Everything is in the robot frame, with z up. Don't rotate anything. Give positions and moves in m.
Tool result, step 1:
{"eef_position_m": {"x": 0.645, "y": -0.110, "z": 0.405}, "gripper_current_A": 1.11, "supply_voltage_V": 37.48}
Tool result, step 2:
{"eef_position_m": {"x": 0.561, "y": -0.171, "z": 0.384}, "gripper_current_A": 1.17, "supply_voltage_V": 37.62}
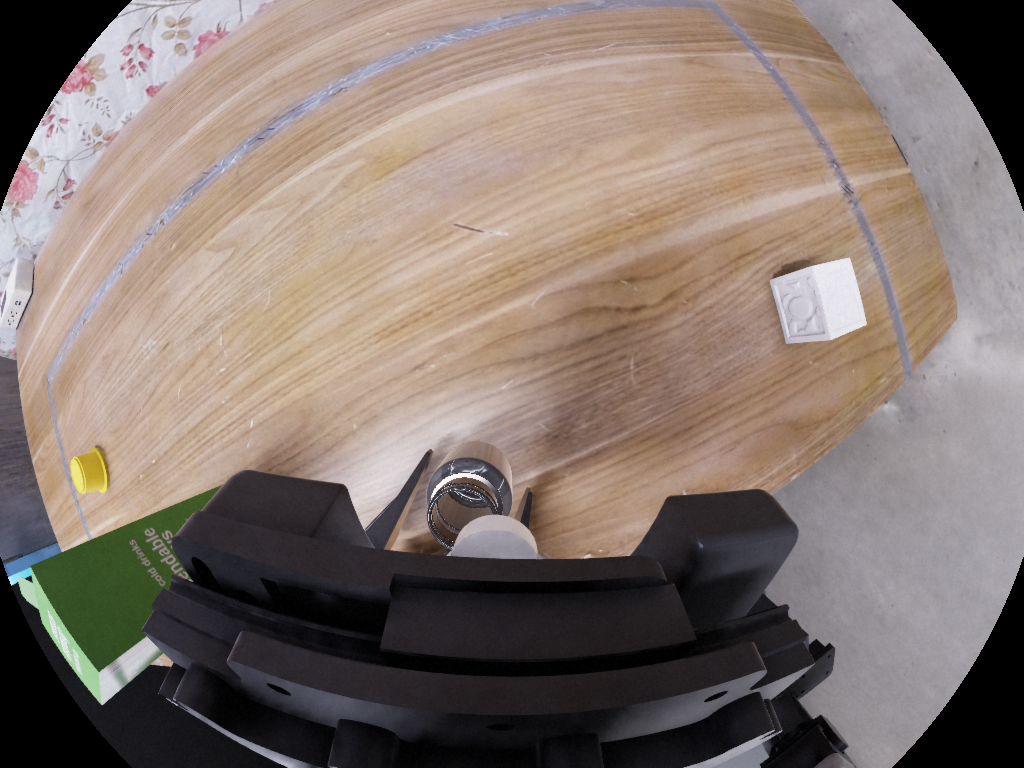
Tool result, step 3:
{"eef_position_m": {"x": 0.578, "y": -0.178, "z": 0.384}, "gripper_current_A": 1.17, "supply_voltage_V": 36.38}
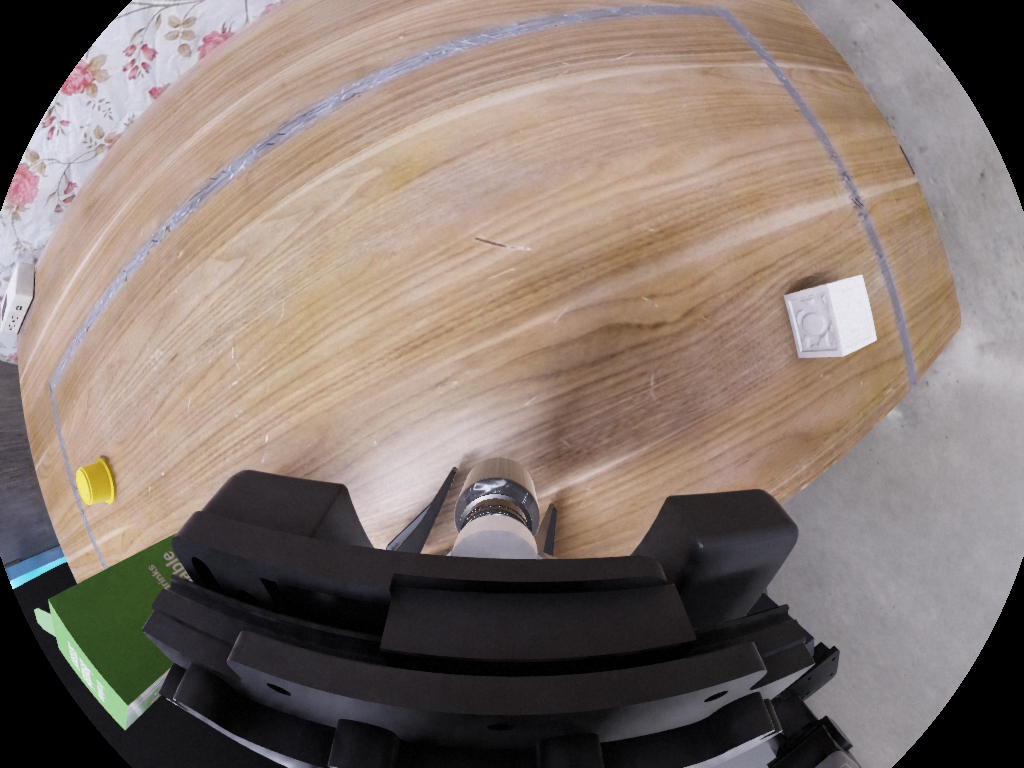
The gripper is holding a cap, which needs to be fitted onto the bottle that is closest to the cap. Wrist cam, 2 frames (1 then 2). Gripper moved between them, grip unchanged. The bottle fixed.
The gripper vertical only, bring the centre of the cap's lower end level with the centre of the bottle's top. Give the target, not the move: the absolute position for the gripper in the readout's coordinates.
{"x": 0.578, "y": -0.178, "z": 0.377}
